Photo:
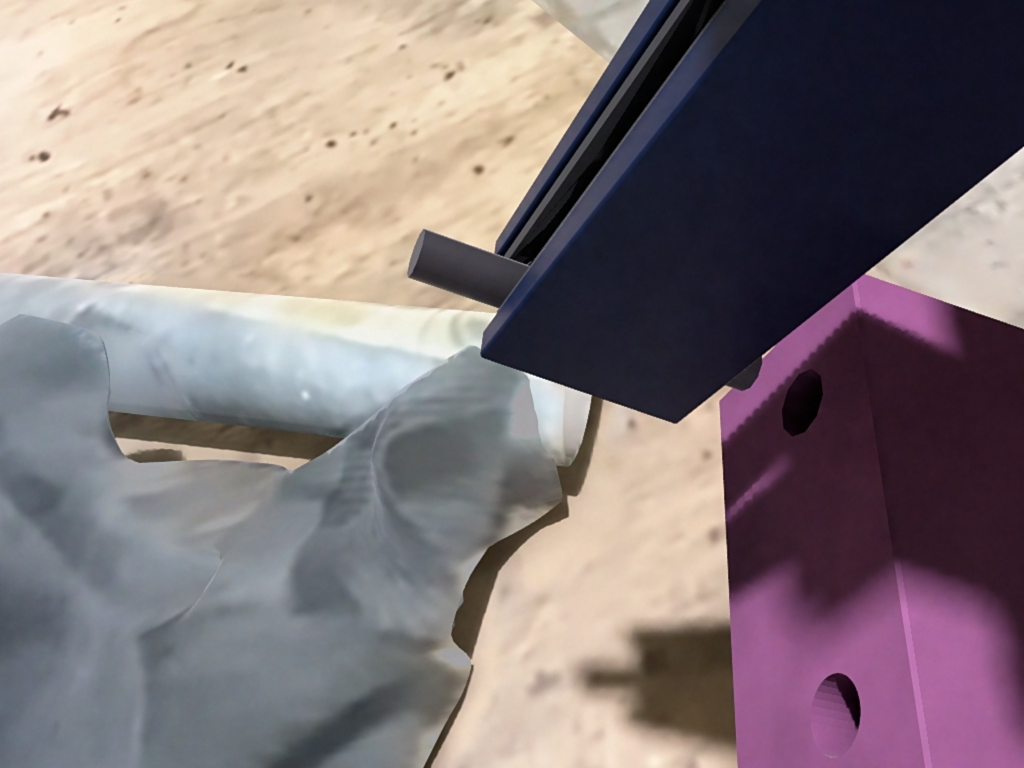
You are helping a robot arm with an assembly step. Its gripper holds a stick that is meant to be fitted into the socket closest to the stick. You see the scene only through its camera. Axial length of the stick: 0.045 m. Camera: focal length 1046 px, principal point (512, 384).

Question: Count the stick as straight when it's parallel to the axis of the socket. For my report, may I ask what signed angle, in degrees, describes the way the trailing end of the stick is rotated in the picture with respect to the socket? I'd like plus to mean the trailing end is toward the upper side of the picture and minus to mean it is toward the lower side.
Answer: +2°
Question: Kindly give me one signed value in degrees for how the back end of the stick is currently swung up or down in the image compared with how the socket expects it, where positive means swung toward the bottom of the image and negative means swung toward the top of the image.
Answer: -2°
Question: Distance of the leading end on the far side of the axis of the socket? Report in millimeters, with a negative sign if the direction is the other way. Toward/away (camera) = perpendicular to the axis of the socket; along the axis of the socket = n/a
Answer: -3.5
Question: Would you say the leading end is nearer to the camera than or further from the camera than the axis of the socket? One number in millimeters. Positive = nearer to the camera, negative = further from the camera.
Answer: 3.5
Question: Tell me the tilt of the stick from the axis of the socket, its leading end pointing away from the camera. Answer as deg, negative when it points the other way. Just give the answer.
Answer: 1
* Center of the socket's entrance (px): (801, 402)
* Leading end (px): (749, 368)
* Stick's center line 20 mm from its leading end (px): (608, 320)
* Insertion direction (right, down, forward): [0.93, 0.26, 0.26]
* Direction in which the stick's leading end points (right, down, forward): [0.92, 0.29, 0.27]
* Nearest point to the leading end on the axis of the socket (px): (732, 381)
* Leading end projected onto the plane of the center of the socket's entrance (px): (820, 390)
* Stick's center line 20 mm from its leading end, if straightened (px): (606, 325)
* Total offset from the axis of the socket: 4.1 mm
